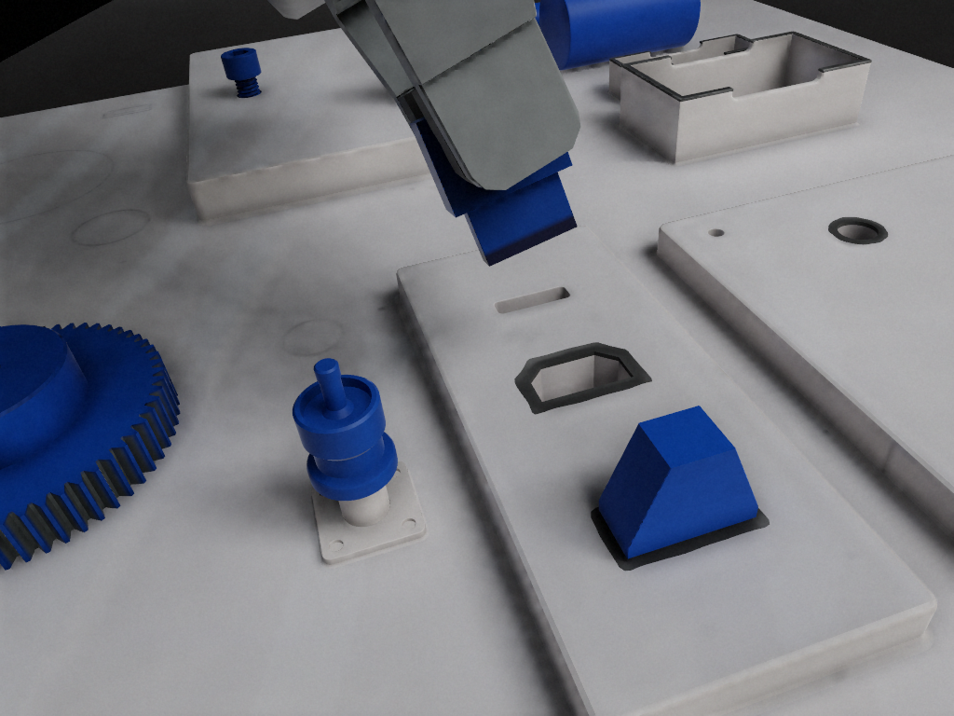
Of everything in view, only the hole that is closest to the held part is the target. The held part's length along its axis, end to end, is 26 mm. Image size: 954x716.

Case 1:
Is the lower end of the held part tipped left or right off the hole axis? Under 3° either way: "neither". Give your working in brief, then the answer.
Lower end at (528, 242)
10 mm back along its center line: (507, 189)
If it were straight, that would be at (525, 190)
The difference has a component of 19.0 px left
At about 5.96 px/mm, that's 19.0 / 5.96 = 3.2 mm
Its upper end leans asin(3.2 / 10) = 19° that way, so its lower end points right
Final answer: Right

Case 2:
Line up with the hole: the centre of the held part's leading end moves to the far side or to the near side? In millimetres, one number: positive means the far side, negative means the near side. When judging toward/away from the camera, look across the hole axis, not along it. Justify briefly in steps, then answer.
Lower end at (528, 242), hole at (578, 373)
Gap along the axis ≈ 26.3 mm
Pushed straight in, it lands at (533, 360)
Its miss has a component of 13.8 px to the far side
Scale that way ≈ 3.26 px/mm
Offset = 13.8 / 3.26 = 4.2 mm
Final answer: -4.2

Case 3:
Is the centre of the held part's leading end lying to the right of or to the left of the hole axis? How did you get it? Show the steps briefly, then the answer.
Lower end at (528, 242), hole at (578, 373)
Gap along the axis ≈ 26.3 mm
Pushed straight in, it lands at (533, 360)
Its miss has a component of 44.0 px left
Scale that way ≈ 5.18 px/mm
Offset = 44.0 / 5.18 = 8.5 mm
Final answer: Left

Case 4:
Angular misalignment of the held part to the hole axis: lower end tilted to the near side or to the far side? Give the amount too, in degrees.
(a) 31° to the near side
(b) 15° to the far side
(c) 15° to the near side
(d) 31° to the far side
c

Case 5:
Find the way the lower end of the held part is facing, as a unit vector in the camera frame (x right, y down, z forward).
[0.38, 0.86, 0.34]

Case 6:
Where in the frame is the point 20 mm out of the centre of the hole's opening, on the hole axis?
(578, 284)
